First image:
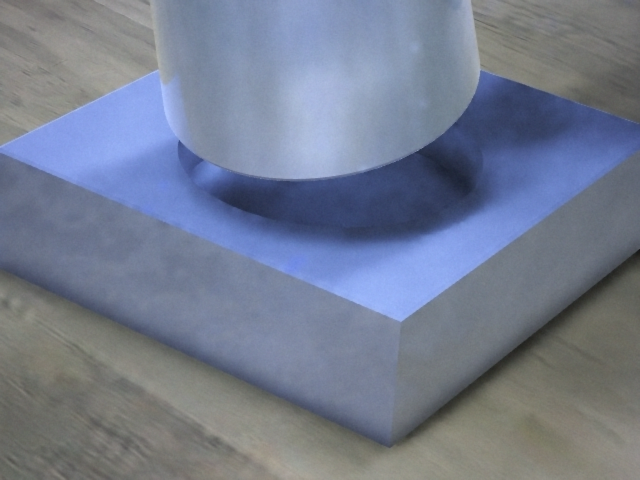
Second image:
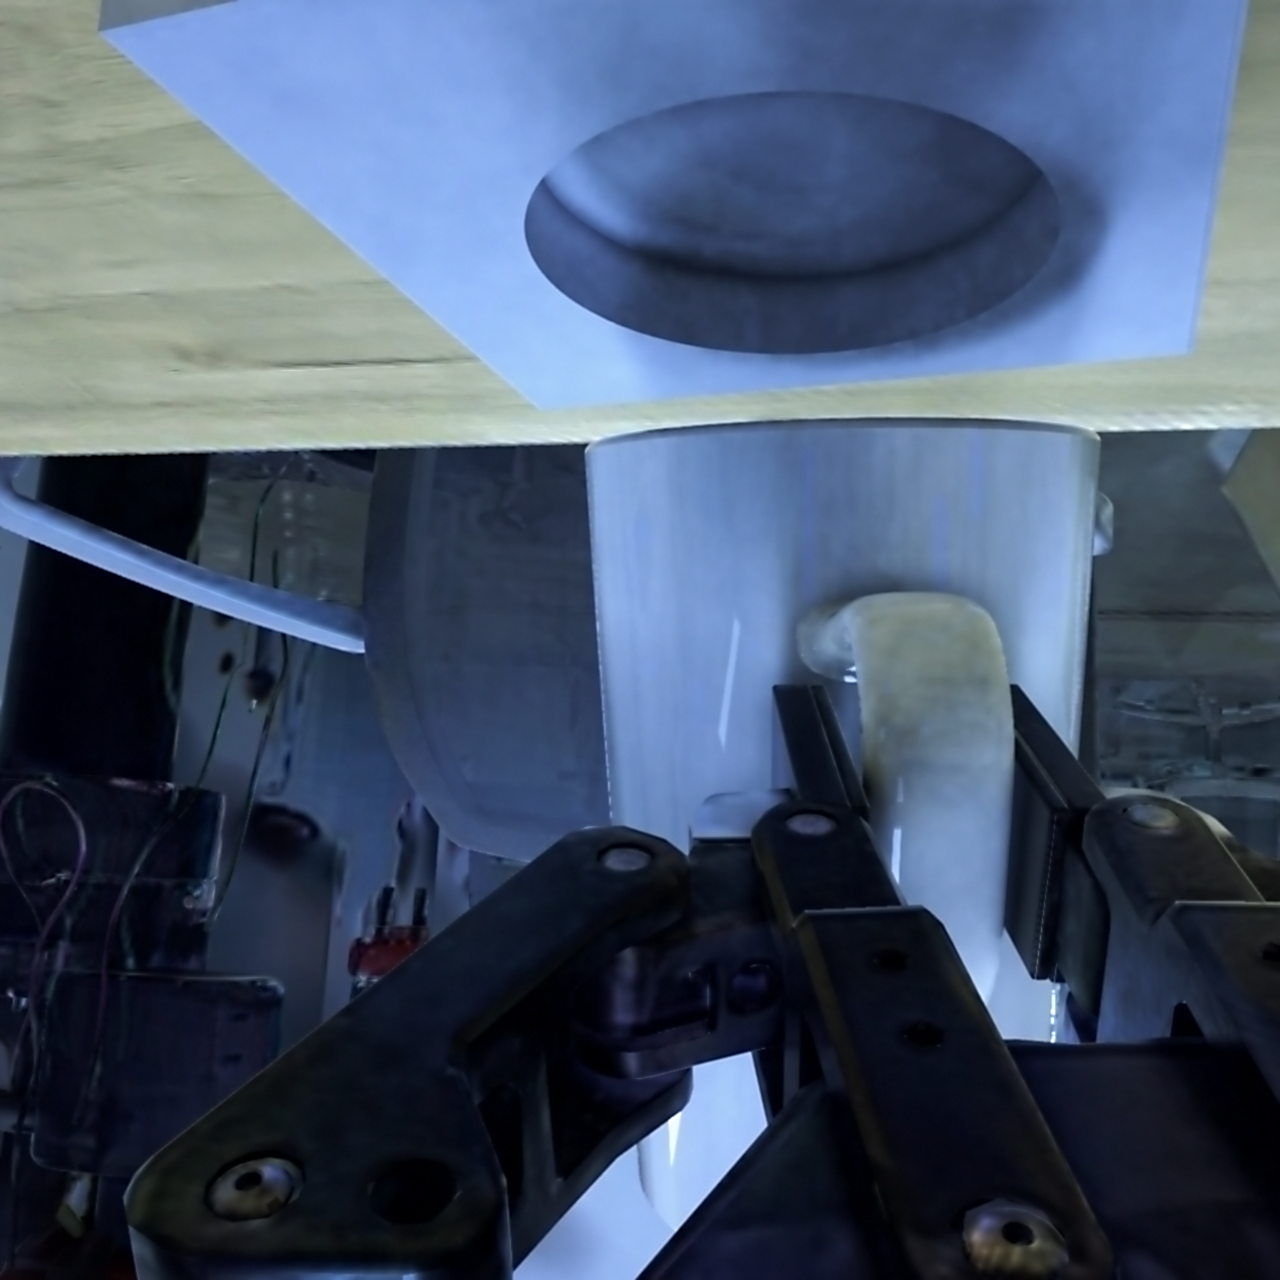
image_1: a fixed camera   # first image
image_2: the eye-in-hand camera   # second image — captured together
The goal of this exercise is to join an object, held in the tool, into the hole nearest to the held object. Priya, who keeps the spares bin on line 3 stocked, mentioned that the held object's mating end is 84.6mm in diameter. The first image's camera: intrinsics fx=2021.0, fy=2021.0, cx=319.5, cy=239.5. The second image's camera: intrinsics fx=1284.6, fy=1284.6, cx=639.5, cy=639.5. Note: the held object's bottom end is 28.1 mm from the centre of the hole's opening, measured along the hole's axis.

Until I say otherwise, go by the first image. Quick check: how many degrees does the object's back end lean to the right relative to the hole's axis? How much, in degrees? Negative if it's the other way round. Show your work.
Leading end at [321, 83]
20 mm back along its center line: [312, 20]
If it were straight, that would be at [325, 13]
The difference has a component of 12.7 px to the left
At about 3.86 px/mm, that's 12.7 / 3.86 = 3.3 mm
Its back end leans asin(3.3 / 20) = 9° that way, so its leading end points to the right
Answer: -9

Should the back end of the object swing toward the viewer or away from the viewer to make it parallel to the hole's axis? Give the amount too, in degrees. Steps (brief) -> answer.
If it were straight, the object would be seen about 65° from end-on
It's seen about 54° from end-on
Its back end leans 65 - 54 = 11° toward the viewer, so its leading end points away from the viewer
Answer: 11° away

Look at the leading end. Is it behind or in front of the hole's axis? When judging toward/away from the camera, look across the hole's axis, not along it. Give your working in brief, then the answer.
The first image: leading end at [321, 83], hole at [330, 151]
The second image: leading end at [835, 442], hole at [786, 249]
Let g be the gap along the axis, d the offset away from the first image's camera, and s the offset to the right in the first image
s ≈ -3.7 mm
In the first image it looks 18.0 mm out along the axis: 0.89 g + 0.46 d = 18.0
In the second image it looks 31.0 mm out along the axis: 0.89 g - 0.31 d - 0.34 s = 31.0
Solving: g = 28.1 mm, d = -15.2 mm
Answer: in front
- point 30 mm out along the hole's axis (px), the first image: [337, 53]
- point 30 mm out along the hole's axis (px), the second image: [781, 425]
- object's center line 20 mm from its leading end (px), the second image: [835, 561]
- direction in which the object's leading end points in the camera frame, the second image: [-0.01, -1.00, -0.07]
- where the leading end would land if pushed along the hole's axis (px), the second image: [838, 285]
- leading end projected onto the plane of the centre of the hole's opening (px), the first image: [315, 176]
